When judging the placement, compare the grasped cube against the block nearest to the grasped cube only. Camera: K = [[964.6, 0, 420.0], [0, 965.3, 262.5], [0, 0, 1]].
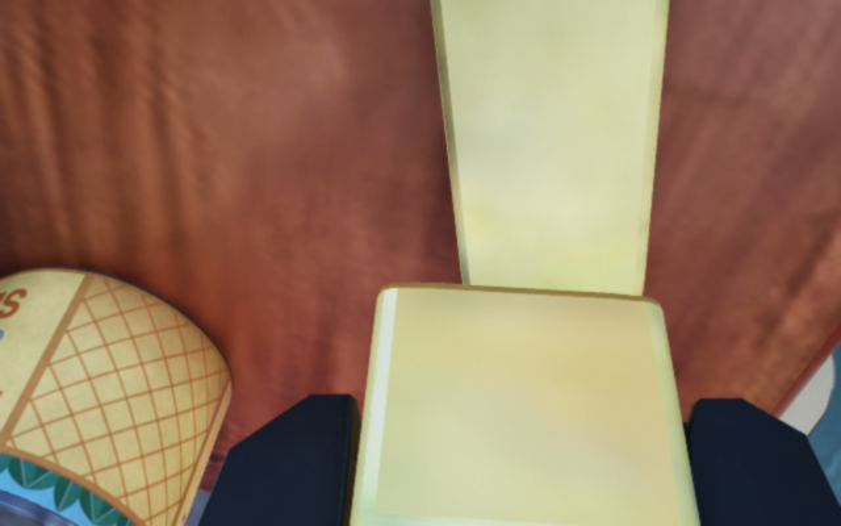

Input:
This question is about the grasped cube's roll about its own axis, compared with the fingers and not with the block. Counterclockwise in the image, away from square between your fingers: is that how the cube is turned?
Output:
No
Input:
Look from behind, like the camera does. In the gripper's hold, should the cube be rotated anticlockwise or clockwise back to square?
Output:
It should be rotated anticlockwise by 7 degrees.
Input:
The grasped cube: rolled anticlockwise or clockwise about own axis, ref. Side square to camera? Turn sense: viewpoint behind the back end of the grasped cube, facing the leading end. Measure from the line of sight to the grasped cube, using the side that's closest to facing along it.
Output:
Clockwise
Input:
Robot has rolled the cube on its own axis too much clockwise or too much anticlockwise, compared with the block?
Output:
clockwise
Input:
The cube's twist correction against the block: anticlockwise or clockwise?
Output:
The twist correction is anticlockwise.
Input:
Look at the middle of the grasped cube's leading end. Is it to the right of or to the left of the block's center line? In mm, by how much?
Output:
1.6 mm left
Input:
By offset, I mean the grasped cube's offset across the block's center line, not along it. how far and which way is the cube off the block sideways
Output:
1.6 mm left
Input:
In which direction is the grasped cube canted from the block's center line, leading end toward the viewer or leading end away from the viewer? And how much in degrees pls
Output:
2° away
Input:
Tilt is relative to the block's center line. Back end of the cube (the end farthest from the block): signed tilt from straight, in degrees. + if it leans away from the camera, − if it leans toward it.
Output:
-2°
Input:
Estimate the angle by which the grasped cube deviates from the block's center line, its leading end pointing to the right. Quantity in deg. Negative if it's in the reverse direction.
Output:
-7
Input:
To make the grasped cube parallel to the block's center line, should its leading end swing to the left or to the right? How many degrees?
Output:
7° right
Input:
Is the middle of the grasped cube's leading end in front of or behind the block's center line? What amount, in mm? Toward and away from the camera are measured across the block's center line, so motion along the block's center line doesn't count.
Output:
0.4 mm behind
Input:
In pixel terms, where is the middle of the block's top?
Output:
(548, 159)
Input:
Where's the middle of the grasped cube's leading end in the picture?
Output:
(508, 372)
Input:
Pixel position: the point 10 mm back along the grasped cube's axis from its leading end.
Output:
(509, 447)
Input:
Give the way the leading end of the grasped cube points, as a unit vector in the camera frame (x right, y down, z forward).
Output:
[0.05, -0.70, 0.71]
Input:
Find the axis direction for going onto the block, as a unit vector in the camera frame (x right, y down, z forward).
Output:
[0.17, -0.72, 0.67]
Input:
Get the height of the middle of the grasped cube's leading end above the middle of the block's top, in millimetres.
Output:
36.5
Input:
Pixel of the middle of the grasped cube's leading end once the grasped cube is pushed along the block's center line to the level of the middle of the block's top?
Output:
(536, 160)
